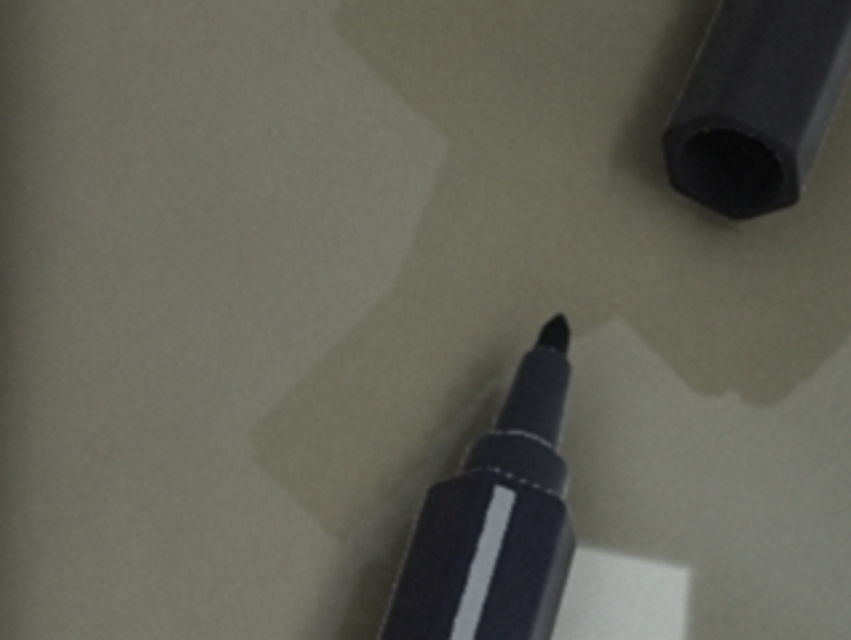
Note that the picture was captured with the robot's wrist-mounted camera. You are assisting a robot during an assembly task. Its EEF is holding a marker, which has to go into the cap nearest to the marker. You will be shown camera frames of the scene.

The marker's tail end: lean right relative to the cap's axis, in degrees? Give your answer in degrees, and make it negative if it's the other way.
6.2
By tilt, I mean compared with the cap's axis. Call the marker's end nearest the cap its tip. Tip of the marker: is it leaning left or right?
Left.
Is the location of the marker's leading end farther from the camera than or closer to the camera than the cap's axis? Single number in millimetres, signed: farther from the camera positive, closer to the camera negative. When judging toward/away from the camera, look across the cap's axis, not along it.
-1.7
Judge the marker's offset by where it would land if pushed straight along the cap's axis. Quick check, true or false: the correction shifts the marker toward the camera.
False
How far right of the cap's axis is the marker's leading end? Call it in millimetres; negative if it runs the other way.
-7.2
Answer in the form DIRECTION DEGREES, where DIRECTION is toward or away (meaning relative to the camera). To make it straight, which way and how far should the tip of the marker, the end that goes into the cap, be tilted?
toward 5.1
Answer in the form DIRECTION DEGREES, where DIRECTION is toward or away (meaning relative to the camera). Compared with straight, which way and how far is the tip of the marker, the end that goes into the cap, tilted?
away 5.1
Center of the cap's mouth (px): [729, 170]
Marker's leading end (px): [561, 314]
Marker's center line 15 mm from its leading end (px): [511, 483]
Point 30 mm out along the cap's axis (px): [592, 495]
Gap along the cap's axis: 18.4 mm
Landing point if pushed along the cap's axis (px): [647, 120]
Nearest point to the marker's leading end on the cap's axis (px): [648, 364]
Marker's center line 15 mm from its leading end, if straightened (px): [485, 485]
